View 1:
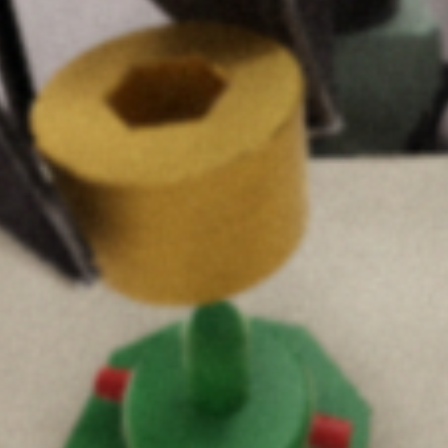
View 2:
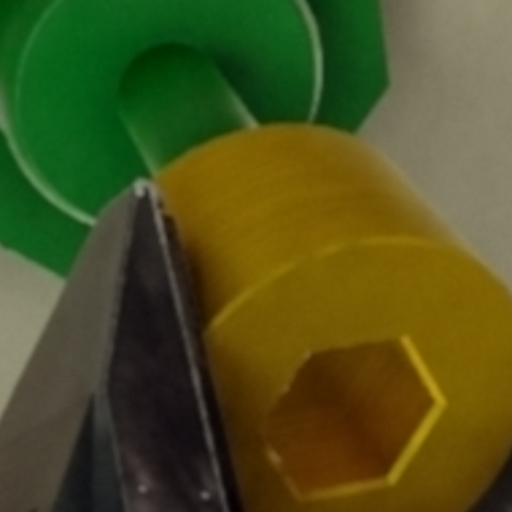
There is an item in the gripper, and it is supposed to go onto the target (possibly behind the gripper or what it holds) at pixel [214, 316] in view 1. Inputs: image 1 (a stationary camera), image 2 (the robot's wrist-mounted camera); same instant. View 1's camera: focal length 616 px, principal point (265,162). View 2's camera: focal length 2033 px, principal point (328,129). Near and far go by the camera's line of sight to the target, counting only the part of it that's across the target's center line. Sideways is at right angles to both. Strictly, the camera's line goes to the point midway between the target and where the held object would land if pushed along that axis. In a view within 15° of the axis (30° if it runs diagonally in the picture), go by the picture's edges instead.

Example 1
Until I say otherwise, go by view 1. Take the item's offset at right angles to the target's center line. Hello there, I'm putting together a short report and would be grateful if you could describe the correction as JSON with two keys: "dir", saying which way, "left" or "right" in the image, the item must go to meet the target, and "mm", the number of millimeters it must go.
{"dir": "right", "mm": 1.5}
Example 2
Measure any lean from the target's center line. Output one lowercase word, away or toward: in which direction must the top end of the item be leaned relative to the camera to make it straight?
away
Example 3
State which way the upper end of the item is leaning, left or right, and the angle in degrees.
Left, 6 degrees
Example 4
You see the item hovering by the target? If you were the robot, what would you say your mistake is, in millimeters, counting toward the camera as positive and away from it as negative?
-1.9 mm
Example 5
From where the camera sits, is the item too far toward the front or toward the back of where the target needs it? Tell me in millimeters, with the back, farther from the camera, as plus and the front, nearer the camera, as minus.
+1.9 mm
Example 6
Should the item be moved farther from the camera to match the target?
No
